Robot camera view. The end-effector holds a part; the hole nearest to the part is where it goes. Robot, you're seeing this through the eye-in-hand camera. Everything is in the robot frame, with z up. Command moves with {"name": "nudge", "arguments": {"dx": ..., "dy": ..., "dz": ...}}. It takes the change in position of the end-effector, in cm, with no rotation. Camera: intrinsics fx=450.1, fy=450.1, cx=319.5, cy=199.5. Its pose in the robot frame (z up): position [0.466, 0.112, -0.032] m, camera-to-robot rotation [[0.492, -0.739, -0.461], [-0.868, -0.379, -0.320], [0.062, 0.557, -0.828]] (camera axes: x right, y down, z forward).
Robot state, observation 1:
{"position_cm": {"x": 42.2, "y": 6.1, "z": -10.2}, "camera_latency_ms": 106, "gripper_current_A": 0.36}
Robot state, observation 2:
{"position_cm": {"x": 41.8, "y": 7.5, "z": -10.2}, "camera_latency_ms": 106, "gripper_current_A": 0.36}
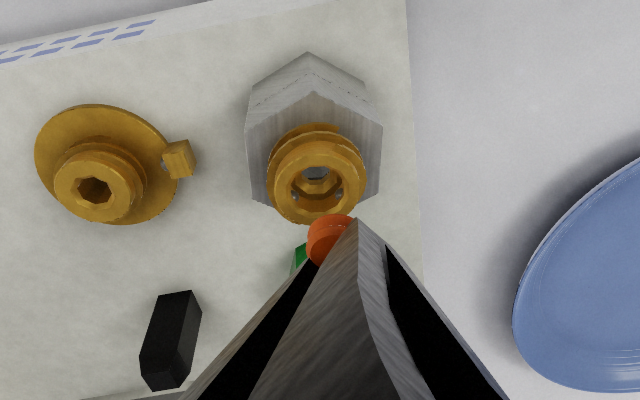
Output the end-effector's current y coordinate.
7.5

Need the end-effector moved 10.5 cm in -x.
{"name": "nudge", "arguments": {"dx": -10.5, "dy": 0.0, "dz": 0.0}}

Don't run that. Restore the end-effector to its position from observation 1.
{"name": "nudge", "arguments": {"dx": 0.4, "dy": -1.4, "dz": 0.0}}

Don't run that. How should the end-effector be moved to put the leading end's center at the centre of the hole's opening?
{"name": "nudge", "arguments": {"dx": 0.0, "dy": 0.4, "dz": -1.2}}
